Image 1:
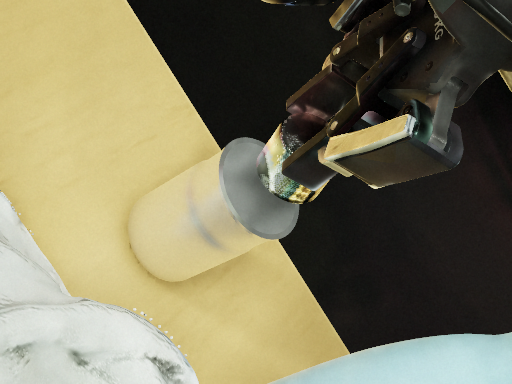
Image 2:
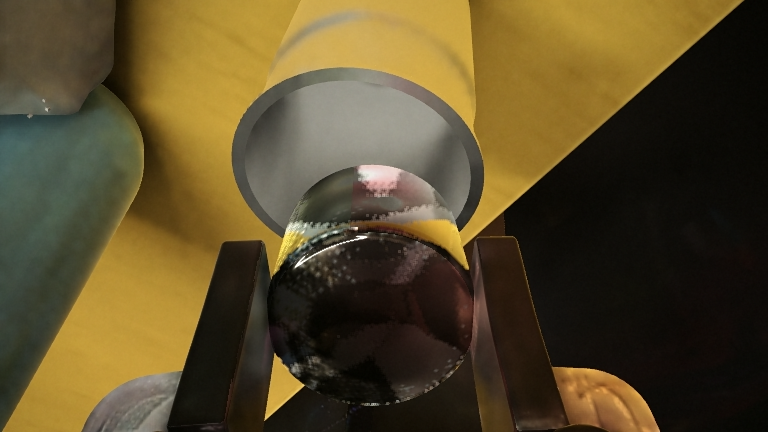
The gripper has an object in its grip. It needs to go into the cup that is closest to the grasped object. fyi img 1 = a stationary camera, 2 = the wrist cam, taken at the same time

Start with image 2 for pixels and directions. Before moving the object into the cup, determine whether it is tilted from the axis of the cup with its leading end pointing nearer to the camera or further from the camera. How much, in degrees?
21 degrees further
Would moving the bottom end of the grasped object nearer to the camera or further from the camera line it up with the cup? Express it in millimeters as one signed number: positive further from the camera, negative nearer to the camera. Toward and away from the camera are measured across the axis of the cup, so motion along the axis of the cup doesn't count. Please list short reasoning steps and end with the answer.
Image 2: leading end at [372, 245], cup at [357, 178]
Image 1: leading end at [288, 175], cup at [259, 188]
Let g be the gap along the axis, d the offset away from image 2's camera, and s the offset to the right in image 2
s ≈ 5.7 mm
In image 2 it looks 13.7 mm out along the axis: 0.65 g + 0.76 d - 0.02 s = 13.7
In image 1 it looks 1.0 mm across the axis (down is positive): 0.85 d - 0.53 s = 1.0
Solving: g = 15.7 mm, d = 4.7 mm
Final answer: -4.7
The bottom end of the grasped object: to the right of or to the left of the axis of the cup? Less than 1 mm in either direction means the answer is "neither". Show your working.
Leading end at [372, 245], cup at [357, 178]
Gap along the axis ≈ 15.6 mm
Pushed straight in, it lands at [378, 197]
Its miss has a component of 24.5 px to the right
Scale that way ≈ 4.31 px/mm
Offset = 24.5 / 4.31 = 5.7 mm
Final answer: Right
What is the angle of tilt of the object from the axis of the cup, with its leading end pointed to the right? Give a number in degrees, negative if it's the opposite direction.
-3
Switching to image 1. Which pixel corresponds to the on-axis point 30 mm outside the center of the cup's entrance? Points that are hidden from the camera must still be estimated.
[298, 167]
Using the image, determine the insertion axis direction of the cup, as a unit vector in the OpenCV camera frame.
[-0.67, 0.35, 0.65]
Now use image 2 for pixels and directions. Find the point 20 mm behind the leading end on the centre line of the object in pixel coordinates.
[371, 291]
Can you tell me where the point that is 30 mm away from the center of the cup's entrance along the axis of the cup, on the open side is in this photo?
[338, 277]
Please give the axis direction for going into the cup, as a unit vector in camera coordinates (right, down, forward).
[0.09, -0.69, 0.72]
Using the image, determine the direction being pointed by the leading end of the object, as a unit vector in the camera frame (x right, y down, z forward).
[-0.01, -0.40, 0.92]
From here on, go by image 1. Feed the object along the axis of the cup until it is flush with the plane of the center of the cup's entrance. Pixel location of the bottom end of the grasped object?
[268, 185]
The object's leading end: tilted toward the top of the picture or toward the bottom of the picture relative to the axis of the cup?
Down
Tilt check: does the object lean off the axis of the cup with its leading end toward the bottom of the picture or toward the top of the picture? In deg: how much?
19 degrees down
